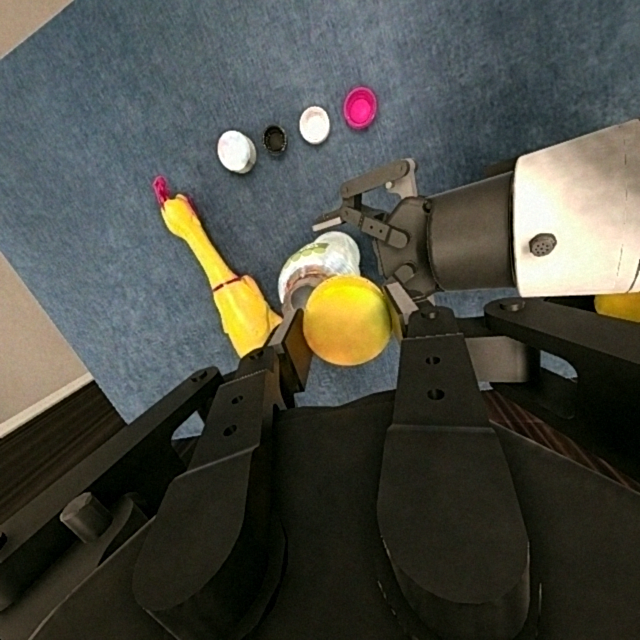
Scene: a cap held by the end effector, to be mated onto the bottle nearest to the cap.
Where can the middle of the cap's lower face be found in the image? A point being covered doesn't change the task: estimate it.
[346, 313]
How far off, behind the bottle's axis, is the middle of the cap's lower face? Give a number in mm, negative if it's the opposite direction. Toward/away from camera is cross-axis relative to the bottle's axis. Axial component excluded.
-16.1
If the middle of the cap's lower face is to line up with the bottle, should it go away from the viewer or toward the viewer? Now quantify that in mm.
away, 16.1 mm
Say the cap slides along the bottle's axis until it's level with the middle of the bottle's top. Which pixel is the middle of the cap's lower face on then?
[348, 297]
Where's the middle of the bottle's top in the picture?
[308, 309]
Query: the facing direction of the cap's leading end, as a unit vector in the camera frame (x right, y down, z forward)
[0.07, -0.40, 0.91]
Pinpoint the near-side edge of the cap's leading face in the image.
[361, 276]
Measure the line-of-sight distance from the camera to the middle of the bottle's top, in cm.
15.7 cm
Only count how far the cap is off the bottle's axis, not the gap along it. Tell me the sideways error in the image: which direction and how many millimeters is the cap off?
Right, 20.1 mm
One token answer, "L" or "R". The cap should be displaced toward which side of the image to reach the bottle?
L
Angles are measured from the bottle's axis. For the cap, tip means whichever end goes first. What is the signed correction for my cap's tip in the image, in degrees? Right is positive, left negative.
4.4°
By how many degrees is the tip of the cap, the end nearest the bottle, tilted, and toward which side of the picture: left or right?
4.4° to the left
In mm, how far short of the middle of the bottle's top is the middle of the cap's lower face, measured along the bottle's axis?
26.4 mm
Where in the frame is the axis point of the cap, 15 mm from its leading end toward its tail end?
[346, 327]
